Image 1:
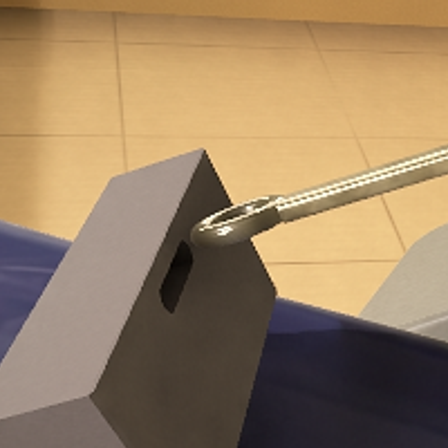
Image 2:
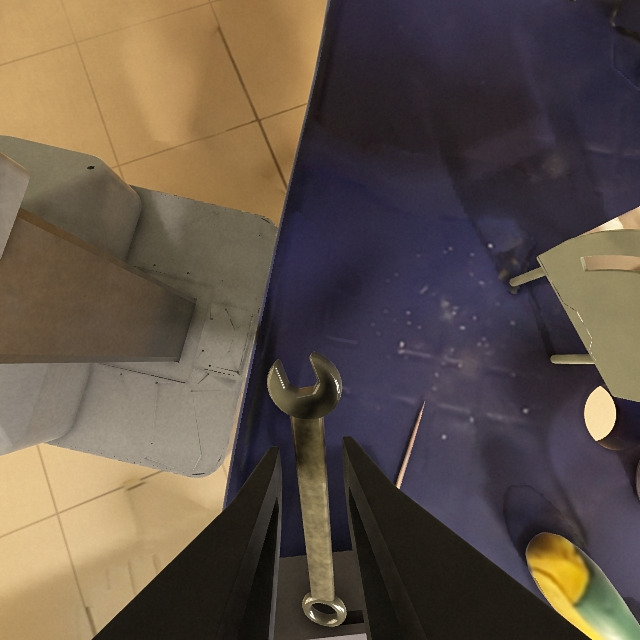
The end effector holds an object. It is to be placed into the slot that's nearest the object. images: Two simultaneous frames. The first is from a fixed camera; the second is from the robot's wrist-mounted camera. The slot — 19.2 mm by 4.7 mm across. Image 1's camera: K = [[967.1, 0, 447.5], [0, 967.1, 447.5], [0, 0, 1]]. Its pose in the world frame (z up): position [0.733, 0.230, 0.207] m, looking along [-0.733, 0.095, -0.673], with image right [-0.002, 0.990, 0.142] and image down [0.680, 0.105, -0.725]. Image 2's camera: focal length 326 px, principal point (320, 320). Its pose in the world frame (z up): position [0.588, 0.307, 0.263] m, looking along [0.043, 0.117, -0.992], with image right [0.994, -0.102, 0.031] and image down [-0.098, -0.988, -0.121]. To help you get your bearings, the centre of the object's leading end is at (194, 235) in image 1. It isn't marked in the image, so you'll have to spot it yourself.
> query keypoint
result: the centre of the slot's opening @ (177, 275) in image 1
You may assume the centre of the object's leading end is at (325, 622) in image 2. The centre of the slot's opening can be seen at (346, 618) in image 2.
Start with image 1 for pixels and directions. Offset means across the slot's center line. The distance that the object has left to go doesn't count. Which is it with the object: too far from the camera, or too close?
Too far from the camera, 7.3 mm.

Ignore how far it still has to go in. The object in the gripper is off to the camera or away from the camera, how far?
Away from the camera, 7.3 mm.

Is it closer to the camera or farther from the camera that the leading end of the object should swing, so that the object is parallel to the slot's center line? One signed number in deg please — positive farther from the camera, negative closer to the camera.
-1

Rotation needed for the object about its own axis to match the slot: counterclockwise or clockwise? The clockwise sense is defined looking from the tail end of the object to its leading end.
counterclockwise

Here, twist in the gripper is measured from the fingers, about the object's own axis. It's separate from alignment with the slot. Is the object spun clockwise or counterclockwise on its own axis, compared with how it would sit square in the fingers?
clockwise

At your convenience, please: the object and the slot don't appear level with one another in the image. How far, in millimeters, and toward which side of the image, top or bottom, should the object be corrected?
Toward the bottom, 5.5 mm

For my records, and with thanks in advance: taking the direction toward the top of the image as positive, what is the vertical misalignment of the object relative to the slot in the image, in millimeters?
+5.5 mm
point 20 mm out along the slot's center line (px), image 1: (285, 243)
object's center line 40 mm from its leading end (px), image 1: (409, 169)
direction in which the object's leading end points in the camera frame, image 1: [-0.95, 0.22, 0.23]
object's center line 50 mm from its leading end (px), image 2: (317, 537)
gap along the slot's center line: 2.3 mm
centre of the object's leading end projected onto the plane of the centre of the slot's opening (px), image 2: (325, 626)
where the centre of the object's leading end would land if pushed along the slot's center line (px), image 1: (182, 239)

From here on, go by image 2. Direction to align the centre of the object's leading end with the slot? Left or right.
right
